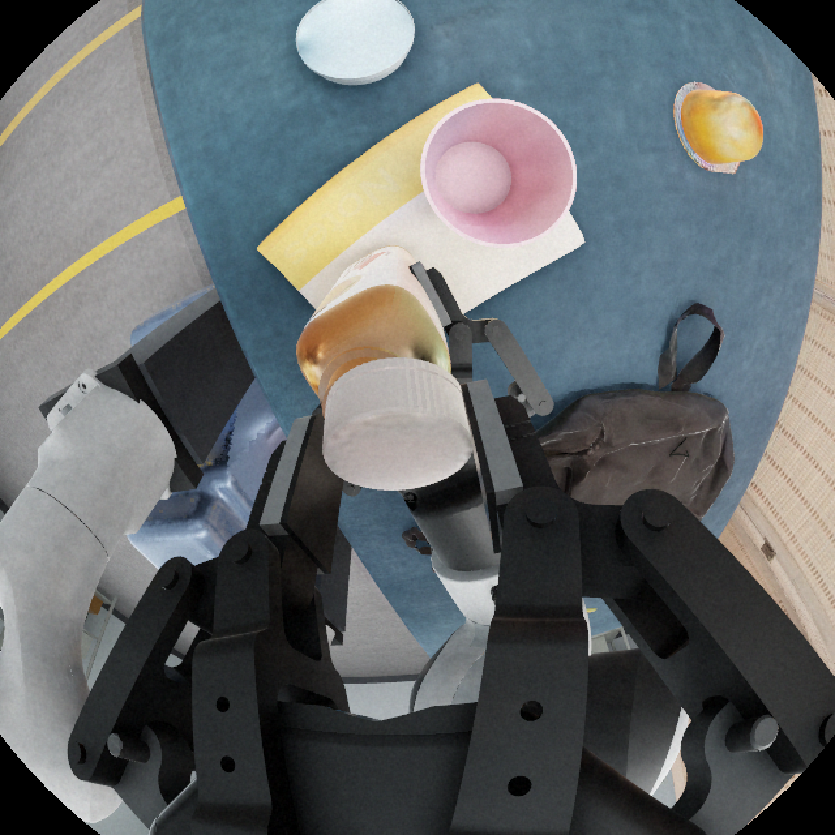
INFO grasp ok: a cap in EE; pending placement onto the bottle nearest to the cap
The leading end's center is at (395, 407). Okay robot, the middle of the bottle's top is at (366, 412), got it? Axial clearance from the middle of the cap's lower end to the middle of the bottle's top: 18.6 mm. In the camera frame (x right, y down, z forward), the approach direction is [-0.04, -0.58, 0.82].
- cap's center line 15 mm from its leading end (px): (398, 452)
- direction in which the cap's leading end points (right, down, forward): [-0.09, -0.80, 0.60]
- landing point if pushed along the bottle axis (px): (395, 375)

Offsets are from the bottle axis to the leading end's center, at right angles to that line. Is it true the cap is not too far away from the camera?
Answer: Yes

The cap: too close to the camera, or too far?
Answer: Too close

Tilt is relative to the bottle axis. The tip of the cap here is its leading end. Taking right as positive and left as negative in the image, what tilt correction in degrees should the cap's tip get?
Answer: 5°

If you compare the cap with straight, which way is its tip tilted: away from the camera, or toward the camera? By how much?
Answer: Toward the camera, 17 degrees
